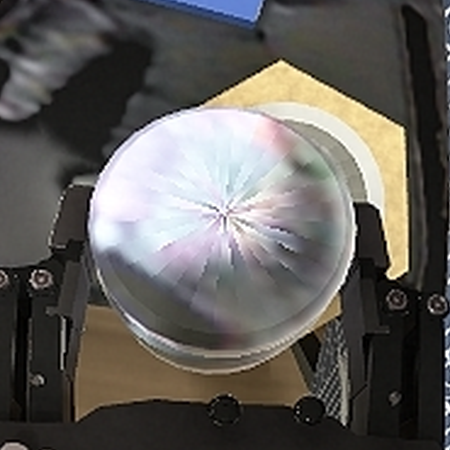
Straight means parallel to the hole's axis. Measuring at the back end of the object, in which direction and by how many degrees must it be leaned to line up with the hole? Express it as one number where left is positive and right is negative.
+4°

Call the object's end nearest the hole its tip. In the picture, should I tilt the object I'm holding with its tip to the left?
No

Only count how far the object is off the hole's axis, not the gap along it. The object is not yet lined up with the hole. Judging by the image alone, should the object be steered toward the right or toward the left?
Toward the right

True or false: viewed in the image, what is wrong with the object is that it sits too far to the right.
False

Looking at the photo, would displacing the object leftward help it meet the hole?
No

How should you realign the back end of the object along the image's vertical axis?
Tilt it down

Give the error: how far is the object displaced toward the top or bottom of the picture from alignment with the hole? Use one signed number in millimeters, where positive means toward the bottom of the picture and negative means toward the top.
+21 mm
